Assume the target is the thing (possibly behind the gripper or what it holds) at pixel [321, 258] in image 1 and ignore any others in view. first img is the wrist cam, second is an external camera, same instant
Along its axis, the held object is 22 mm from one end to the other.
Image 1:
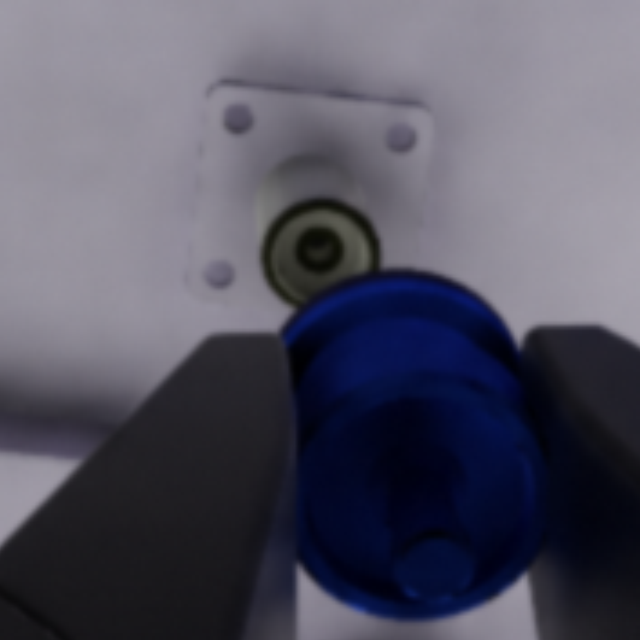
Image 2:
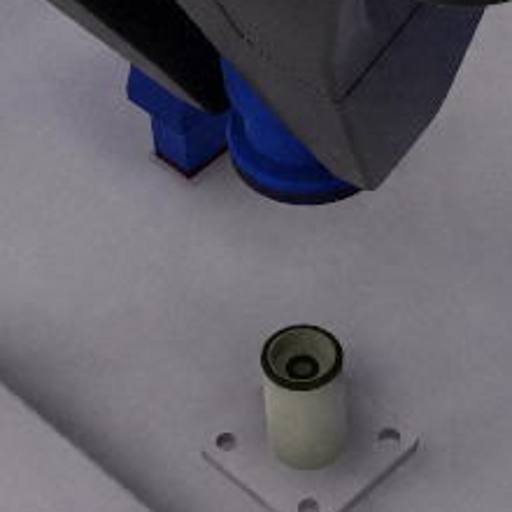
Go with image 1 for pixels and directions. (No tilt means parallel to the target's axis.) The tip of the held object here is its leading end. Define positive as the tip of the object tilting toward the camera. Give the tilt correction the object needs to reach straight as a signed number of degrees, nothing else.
-3
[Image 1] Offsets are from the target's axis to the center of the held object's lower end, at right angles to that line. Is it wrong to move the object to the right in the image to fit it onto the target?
Yes
